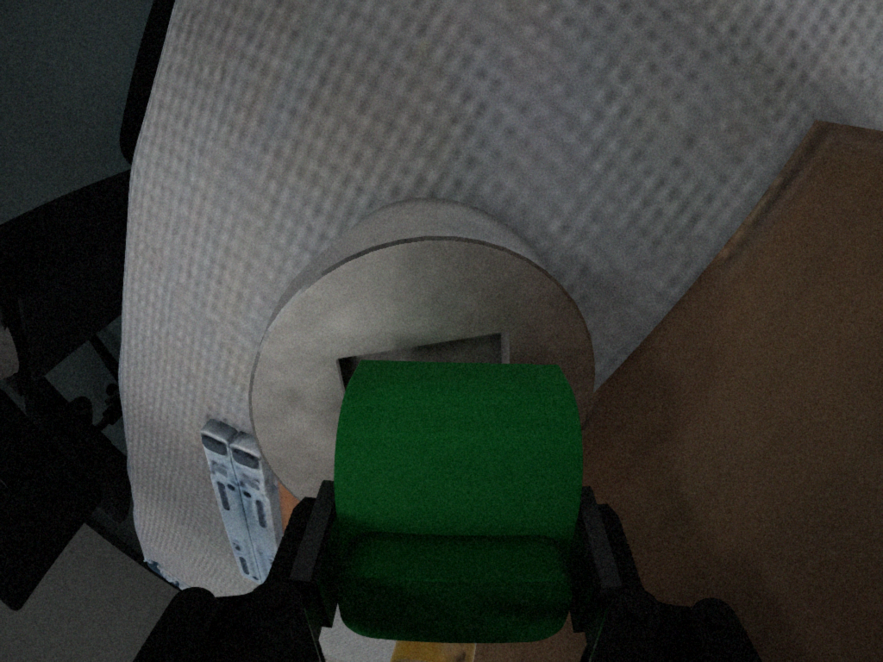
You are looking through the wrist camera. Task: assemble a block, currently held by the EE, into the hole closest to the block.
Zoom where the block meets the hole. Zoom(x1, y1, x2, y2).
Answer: zoom(250, 132, 780, 662)
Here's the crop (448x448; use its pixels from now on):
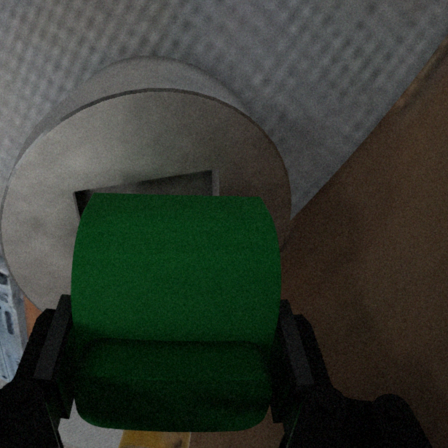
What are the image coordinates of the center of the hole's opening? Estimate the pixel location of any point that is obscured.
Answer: (153, 241)
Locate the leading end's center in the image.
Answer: (174, 268)
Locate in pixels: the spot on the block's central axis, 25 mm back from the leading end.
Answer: (174, 307)
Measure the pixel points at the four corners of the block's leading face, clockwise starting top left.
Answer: (92, 192), (262, 196), (243, 327), (101, 323)
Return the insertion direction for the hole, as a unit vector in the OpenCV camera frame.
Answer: [-0.20, -0.40, 0.89]
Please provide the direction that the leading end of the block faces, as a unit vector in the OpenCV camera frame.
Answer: [0.03, -0.29, 0.96]
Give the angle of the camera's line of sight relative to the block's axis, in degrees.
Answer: 32.2
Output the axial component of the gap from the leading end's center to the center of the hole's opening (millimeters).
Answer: 28.0
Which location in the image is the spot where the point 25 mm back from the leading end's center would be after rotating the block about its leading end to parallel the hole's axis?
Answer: (191, 312)
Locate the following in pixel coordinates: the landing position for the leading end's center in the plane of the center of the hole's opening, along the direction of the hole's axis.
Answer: (161, 230)
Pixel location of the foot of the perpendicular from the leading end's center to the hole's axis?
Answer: (166, 280)
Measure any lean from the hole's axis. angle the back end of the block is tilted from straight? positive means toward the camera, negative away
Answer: +10.5°
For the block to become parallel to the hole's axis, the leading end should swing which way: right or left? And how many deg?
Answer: 10.7° left
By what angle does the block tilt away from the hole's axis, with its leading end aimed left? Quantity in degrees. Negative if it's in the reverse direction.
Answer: -10.7
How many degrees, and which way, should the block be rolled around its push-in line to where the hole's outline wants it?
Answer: 6.2° counterclockwise.
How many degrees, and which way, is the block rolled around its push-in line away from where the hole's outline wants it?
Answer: 6.2° clockwise.
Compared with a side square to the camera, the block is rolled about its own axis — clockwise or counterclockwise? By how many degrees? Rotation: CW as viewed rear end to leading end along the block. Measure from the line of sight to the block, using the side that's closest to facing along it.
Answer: 1.8° clockwise
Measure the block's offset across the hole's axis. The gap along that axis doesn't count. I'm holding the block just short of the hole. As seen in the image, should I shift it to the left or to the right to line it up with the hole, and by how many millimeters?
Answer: To the left, 4.8 mm
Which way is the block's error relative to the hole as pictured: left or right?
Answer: Right
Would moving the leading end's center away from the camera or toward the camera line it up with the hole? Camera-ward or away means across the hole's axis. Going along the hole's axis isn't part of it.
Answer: Away
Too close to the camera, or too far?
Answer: Too close.
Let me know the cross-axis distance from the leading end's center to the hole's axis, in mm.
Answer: 6.7
